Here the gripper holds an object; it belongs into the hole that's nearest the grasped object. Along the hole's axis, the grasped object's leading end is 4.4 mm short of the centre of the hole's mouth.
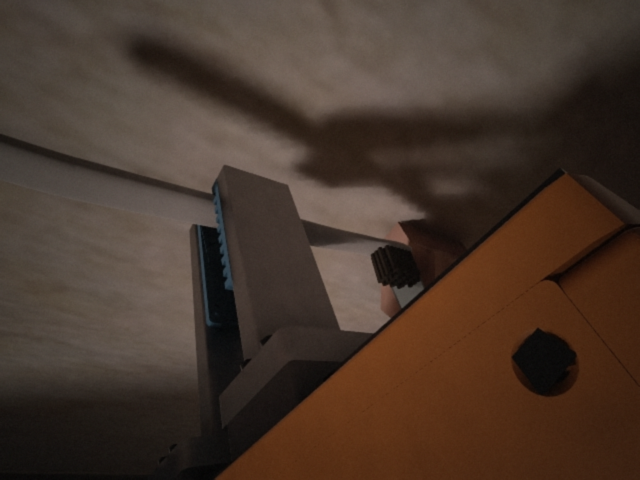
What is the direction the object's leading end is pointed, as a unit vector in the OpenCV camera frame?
[0.81, 0.20, 0.55]
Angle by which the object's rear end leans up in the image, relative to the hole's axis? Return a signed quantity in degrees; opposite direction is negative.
-1
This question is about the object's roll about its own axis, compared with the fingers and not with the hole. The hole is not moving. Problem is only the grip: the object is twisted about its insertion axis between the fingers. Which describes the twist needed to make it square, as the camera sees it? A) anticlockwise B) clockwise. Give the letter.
A
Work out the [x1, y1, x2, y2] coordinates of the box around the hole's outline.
[388, 255, 425, 312]
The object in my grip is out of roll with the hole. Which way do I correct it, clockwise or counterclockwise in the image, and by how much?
Counterclockwise, by 7°.
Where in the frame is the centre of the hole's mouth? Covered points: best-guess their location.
(406, 283)
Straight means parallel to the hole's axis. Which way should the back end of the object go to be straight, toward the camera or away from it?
Away from the camera, by 6°.
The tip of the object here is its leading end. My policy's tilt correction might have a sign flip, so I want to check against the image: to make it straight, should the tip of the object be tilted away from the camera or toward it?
The tip should be tilted toward the camera.
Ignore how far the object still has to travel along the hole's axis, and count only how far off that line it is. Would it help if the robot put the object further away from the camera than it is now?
Yes
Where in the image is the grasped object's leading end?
(412, 268)
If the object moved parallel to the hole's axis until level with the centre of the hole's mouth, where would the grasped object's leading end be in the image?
(419, 270)
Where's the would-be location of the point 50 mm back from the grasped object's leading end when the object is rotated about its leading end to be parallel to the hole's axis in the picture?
(314, 243)
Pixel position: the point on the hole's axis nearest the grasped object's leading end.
(398, 281)
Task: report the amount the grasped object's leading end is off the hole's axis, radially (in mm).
10 mm
